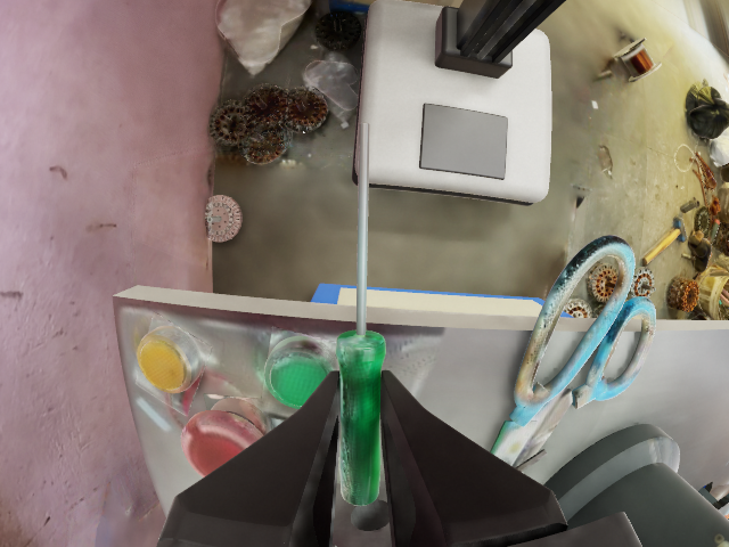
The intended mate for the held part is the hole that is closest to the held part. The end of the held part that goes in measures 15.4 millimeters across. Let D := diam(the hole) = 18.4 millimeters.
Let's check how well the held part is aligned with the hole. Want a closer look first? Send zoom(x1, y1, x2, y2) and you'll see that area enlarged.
zoom(260, 377, 430, 547)
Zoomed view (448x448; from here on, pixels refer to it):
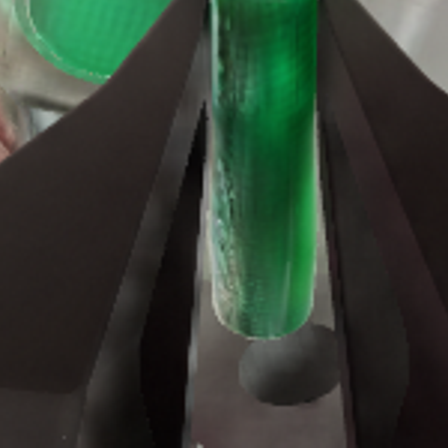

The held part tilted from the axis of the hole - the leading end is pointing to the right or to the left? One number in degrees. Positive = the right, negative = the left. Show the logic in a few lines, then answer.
Leading end at (263, 319)
50 mm back along its center line: (264, 60)
If it were straight, that would be at (177, 66)
The difference has a component of 85.2 px to the right
At about 7.79 px/mm, that's 85.2 / 7.79 = 10.9 mm
Its back end leans asin(10.9 / 50) = 13° that way, so its leading end points to the left
Answer: -13

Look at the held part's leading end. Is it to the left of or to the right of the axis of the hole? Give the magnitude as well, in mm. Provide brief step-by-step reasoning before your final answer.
Leading end at (263, 319), hole at (294, 363)
Gap along the axis ≈ 12.1 mm
Pushed straight in, it lands at (279, 364)
Its miss has a component of 14.1 px to the left
Scale that way ≈ 6.13 px/mm
Offset = 14.1 / 6.13 = 2.3 mm
Answer: 2.3 mm left

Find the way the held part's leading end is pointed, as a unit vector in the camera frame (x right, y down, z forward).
[-0.01, 0.98, 0.19]
